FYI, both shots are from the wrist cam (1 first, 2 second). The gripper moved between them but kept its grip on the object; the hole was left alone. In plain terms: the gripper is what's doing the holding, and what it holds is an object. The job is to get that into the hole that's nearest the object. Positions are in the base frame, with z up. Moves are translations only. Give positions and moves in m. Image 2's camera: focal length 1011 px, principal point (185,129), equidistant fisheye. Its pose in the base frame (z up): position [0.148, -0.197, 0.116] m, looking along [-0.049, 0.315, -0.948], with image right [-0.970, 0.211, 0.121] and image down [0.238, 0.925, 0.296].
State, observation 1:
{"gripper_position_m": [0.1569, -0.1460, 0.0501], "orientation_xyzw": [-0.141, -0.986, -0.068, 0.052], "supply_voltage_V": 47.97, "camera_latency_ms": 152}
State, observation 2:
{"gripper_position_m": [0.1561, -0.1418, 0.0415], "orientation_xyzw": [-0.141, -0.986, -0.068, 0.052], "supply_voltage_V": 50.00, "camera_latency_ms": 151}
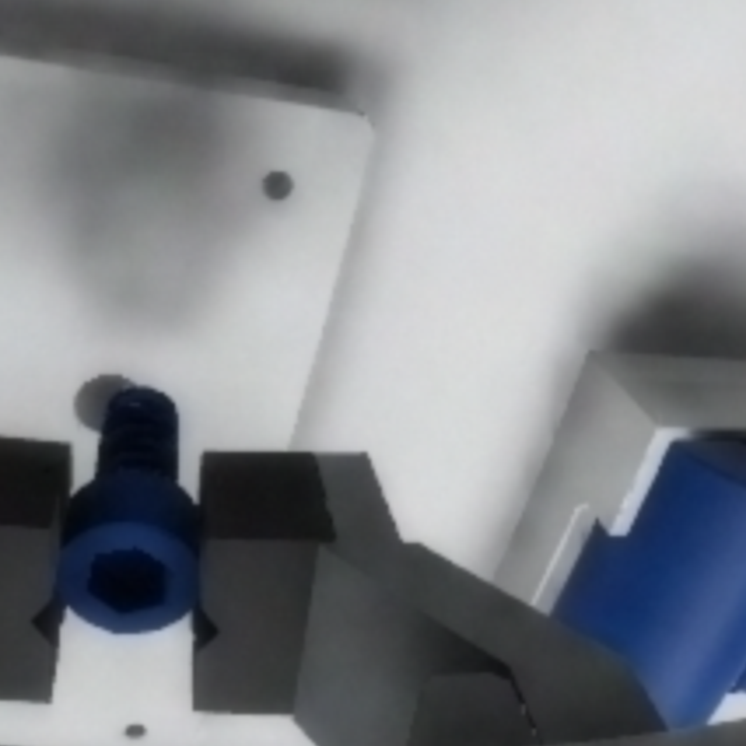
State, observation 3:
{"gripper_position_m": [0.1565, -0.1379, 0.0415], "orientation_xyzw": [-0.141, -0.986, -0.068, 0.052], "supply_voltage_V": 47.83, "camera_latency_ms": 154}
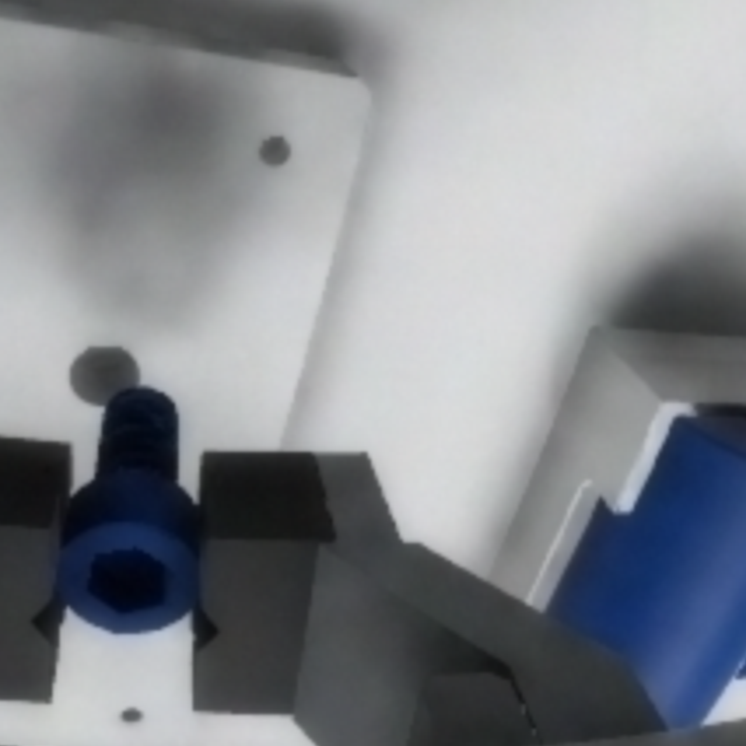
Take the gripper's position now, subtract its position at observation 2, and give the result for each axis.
[0.0004, 0.0039, 0.0000]
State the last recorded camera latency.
154 ms
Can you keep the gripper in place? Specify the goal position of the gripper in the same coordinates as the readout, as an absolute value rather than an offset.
[0.1565, -0.1379, 0.0415]
